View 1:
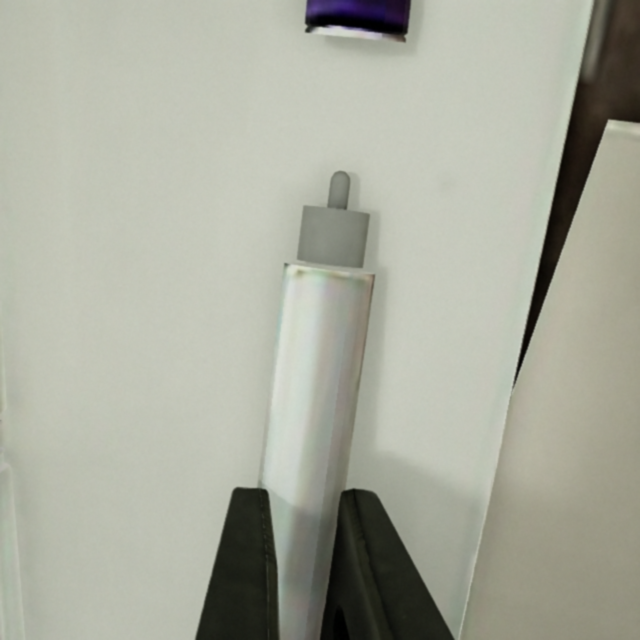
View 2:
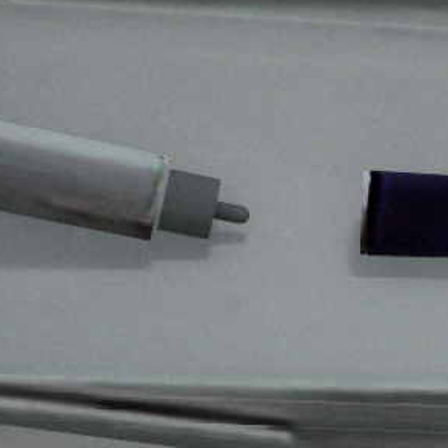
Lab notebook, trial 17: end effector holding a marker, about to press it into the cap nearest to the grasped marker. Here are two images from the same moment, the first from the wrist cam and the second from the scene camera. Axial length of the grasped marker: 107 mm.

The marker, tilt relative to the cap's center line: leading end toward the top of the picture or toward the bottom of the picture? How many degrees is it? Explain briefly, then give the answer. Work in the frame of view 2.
Leading end at (249, 216)
30 mm back along its center line: (43, 174)
If it were straight, that would be at (46, 207)
The difference has a component of 32.5 px toward the top of the picture
At about 6.79 px/mm, that's 32.5 / 6.79 = 4.8 mm
Its rear end leans asin(4.8 / 30) = 9° that way, so its leading end points toward the bottom of the picture
So: Down, 9°
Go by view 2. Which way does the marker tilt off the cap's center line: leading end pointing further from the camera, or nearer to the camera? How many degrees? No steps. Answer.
Further, 11°
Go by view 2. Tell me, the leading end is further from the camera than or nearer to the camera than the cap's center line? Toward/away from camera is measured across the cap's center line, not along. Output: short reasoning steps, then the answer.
View 2: leading end at (249, 216), cap at (362, 212)
View 1: leading end at (341, 170), cap at (355, 37)
Let g be the gap along the axis, d the offset away from view 2's camera, and s the offset downward in view 2
s ≈ 1.4 mm
In view 2 it looks 17.1 mm out along the axis: 1.0 g - 0.03 d = 17.1
In view 1 it looks 0.1 mm across the axis (right is positive): -0.55 d + 0.83 s = 0.1
Solving: g = 17.2 mm, d = 1.9 mm
So: Further
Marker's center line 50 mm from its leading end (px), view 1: (296, 519)
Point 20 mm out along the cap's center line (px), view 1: (338, 195)
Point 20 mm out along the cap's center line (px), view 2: (228, 206)
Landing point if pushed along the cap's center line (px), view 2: (362, 221)
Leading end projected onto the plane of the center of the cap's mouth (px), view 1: (355, 37)
